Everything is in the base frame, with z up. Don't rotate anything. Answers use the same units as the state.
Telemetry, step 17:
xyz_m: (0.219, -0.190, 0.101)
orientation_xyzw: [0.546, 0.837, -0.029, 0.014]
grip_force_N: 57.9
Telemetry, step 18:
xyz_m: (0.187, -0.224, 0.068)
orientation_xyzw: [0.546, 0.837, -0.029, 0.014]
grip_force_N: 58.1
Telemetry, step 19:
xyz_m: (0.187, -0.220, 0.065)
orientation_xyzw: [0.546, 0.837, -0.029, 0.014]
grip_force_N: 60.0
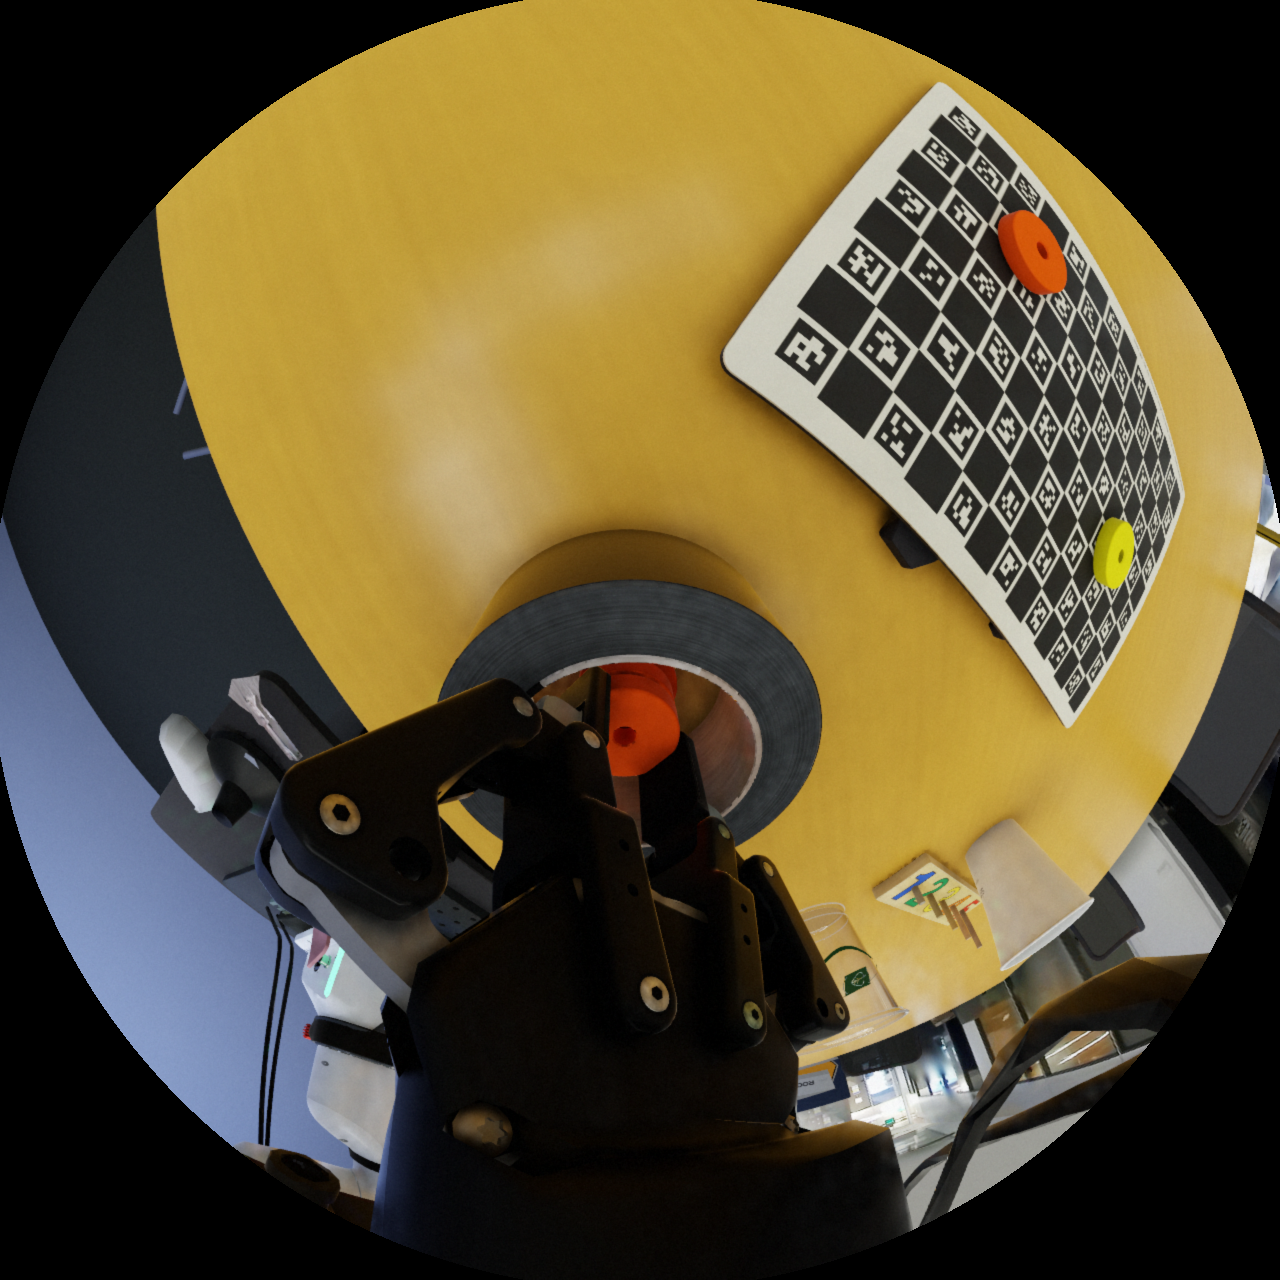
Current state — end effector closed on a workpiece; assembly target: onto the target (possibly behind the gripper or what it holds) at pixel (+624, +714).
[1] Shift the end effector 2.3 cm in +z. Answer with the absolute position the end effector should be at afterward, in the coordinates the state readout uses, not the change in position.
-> (0.187, -0.220, 0.088)
